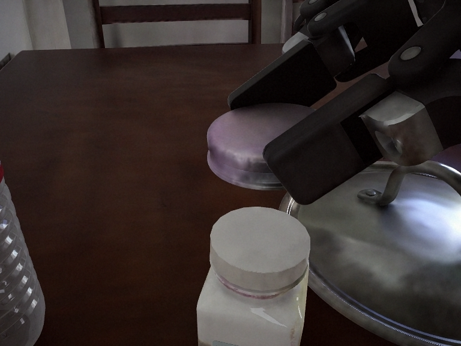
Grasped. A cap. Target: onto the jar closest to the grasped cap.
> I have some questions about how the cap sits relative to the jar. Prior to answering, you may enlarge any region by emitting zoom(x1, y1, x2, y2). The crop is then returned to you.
zoom(140, 100, 360, 320)
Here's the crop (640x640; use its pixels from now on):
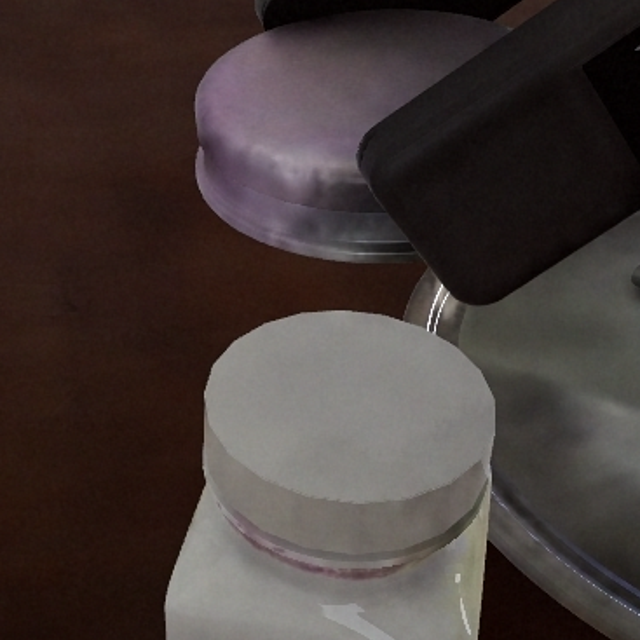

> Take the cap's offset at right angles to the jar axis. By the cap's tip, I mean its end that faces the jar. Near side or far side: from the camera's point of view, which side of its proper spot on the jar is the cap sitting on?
Far side

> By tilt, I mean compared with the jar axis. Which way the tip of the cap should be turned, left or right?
It should be turned to the left.
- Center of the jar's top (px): (349, 396)
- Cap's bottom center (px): (384, 160)
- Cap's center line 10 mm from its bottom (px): (382, 82)
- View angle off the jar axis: 49.8°
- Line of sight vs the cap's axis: 61.5°
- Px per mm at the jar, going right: 7.5
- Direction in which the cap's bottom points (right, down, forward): [0.07, 0.86, 0.51]

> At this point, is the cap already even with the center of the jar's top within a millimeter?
No
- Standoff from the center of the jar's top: 35 mm
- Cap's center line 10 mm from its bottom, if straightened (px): (390, 83)
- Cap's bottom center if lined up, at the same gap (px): (368, 163)
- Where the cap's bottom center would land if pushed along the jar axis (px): (363, 392)
